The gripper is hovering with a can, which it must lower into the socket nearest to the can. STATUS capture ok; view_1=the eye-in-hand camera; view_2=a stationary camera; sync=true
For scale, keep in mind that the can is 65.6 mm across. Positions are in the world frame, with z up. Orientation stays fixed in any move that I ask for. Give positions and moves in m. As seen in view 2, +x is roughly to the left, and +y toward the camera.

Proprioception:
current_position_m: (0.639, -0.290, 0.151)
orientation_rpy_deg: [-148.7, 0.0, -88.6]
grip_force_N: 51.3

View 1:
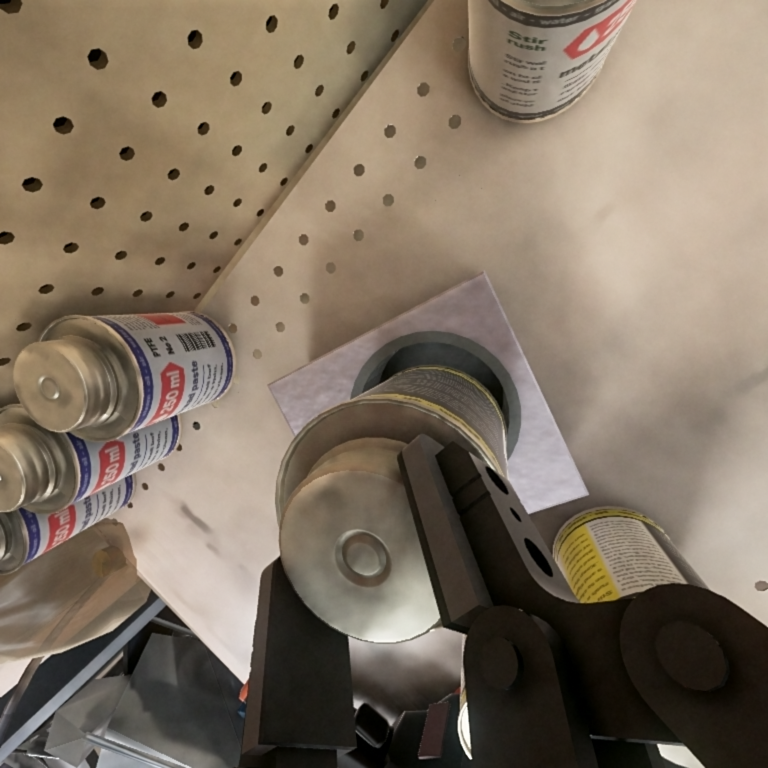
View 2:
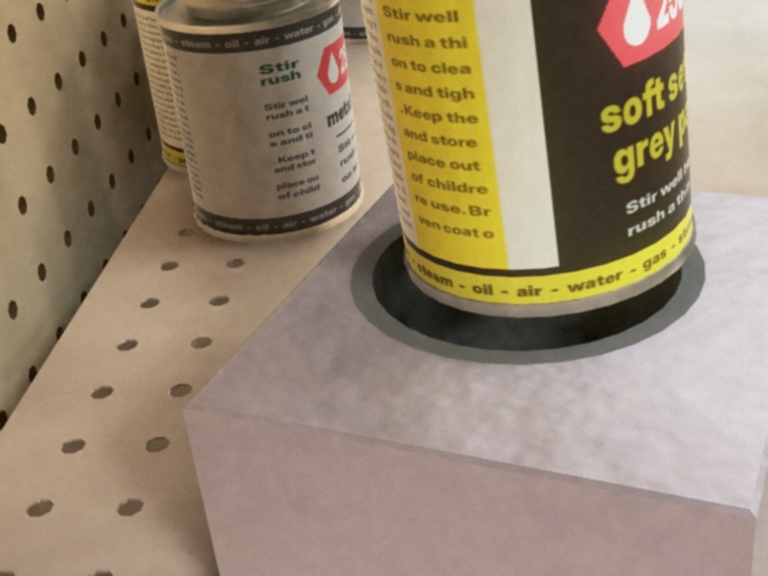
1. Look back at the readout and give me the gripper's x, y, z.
(0.639, -0.290, 0.151)

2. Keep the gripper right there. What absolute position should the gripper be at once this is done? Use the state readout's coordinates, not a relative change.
(0.639, -0.290, 0.151)

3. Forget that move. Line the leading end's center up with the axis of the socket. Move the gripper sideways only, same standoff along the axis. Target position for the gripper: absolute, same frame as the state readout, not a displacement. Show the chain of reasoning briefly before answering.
Now at (0.639, -0.290, 0.151)
Move by (0.006, -0.003, 0.000)
x: 0.639 + 0.006 = 0.645
y: -0.290 - 0.003 = -0.293
z: 0.151 + 0.000 = 0.151
Answer: (0.645, -0.293, 0.151)
